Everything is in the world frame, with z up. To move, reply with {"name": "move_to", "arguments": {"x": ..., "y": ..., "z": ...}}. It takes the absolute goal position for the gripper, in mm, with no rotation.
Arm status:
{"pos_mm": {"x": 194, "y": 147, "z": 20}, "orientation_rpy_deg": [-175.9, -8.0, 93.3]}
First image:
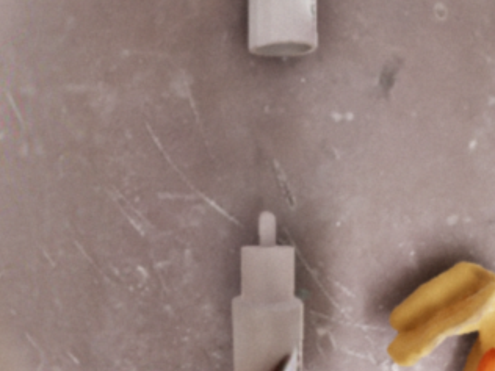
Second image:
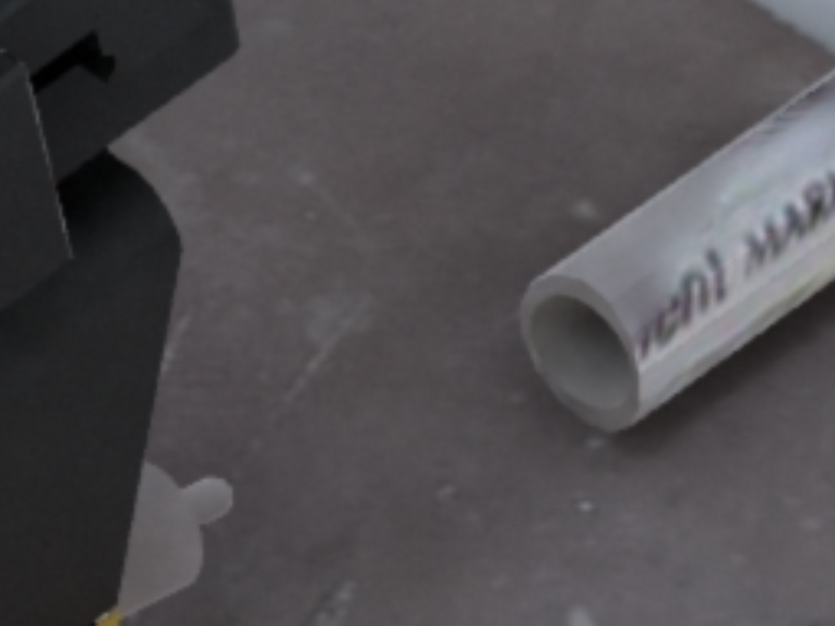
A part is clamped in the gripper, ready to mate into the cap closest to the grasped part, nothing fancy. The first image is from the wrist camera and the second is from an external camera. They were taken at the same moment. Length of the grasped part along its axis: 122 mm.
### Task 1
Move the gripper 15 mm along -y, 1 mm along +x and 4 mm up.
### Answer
{"name": "move_to", "arguments": {"x": 195, "y": 132, "z": 24}}
